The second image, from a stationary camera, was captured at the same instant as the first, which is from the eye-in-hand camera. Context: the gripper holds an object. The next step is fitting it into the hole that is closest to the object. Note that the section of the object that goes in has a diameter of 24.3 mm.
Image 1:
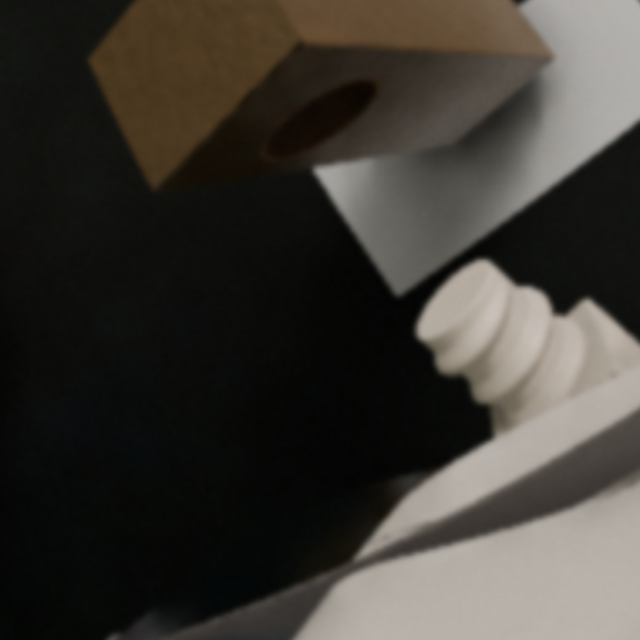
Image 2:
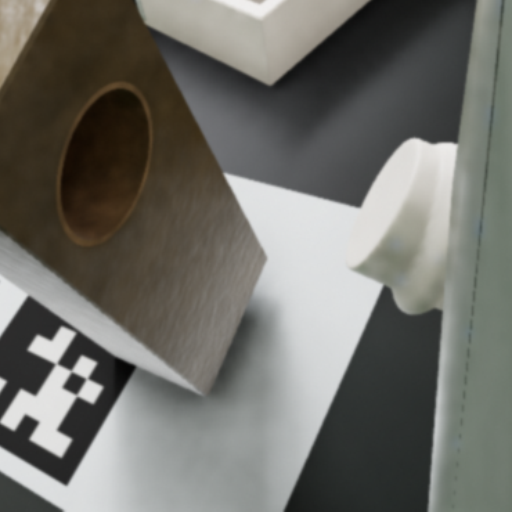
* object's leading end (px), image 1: [452, 298]
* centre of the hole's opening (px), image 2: [108, 166]
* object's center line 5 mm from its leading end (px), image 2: [414, 218]
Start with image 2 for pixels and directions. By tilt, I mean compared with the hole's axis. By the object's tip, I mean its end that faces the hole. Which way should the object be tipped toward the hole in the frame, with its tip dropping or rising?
dropping
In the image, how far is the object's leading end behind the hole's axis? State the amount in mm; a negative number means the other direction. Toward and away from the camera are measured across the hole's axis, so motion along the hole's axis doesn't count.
-1.7
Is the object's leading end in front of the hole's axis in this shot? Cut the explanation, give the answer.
yes
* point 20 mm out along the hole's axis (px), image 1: [374, 202]
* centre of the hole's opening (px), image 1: [321, 120]
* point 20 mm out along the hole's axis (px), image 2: [213, 195]
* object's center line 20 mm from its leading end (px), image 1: [526, 361]
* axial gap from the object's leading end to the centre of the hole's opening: 44.4 mm
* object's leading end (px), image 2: [379, 203]
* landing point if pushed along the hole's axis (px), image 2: [110, 136]
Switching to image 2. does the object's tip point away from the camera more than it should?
no
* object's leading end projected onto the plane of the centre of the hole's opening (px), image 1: [324, 109]
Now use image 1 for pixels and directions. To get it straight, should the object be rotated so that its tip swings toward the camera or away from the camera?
Away from the camera
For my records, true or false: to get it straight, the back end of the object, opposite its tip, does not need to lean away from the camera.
True
